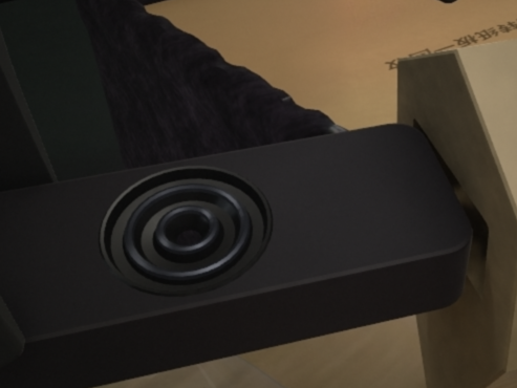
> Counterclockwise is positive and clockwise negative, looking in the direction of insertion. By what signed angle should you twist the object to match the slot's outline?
+8°
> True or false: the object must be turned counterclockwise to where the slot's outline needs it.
True
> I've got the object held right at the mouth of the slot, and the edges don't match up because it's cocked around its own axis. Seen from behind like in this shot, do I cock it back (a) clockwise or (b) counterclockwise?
b
